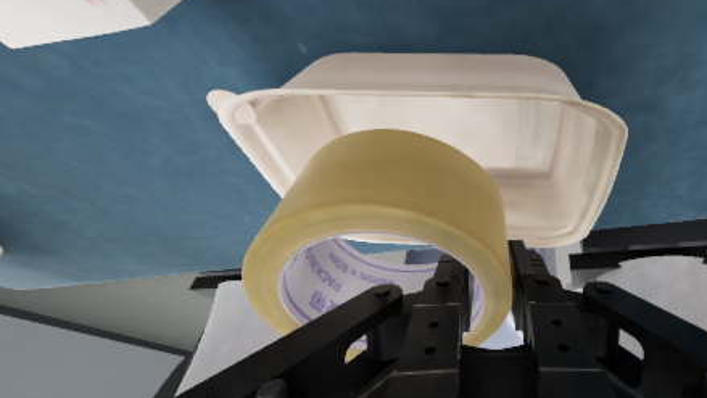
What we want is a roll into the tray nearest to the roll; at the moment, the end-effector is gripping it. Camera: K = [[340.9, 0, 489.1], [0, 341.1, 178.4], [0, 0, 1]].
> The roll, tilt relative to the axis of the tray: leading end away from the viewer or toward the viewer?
Away
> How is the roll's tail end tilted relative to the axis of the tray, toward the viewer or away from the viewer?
Toward
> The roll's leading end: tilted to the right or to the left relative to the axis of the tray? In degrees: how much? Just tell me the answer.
0.3° left
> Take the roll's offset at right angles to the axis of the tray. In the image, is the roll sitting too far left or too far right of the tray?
Left
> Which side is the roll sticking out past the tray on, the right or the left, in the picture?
left
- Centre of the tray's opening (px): (436, 189)
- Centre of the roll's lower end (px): (404, 215)
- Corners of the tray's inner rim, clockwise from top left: (204, 92), (636, 100), (577, 248), (324, 239)
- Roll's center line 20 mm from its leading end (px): (396, 245)
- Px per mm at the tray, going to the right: 1.8
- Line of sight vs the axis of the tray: 54.5°
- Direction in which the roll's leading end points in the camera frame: [-0.03, -0.59, 0.81]
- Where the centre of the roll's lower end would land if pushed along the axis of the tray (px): (412, 184)
